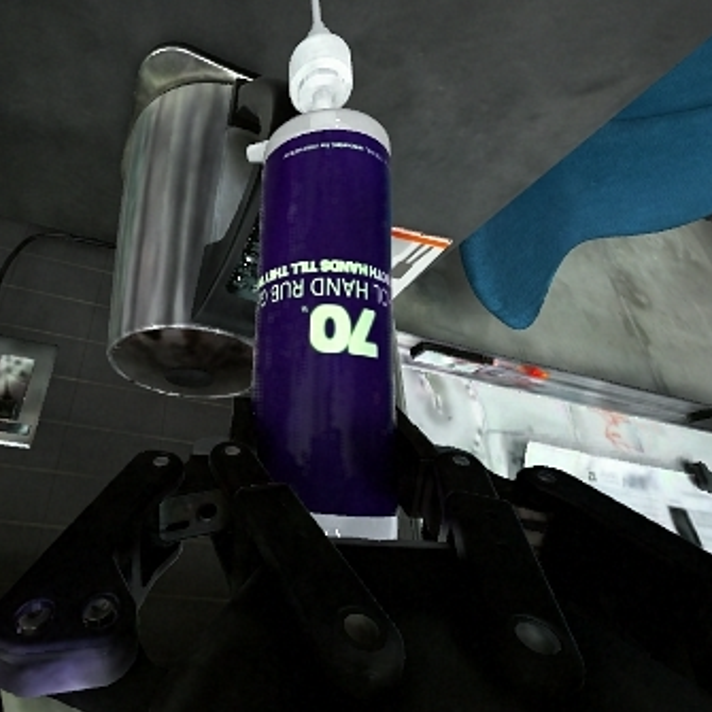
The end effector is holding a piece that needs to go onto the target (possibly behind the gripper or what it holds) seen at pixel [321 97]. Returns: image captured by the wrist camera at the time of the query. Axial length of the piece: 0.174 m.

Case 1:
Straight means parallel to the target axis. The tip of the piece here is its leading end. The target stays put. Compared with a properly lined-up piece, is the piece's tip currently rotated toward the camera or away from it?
The tip is rotated 14° toward the camera.

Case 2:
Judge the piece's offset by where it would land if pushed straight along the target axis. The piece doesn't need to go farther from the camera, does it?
Yes, it does.

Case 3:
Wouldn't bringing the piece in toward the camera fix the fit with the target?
No

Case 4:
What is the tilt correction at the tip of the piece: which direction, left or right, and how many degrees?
Left, 4°

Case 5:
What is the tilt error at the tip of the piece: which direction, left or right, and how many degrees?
Right, 4°

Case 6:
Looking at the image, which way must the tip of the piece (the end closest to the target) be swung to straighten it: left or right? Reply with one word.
left
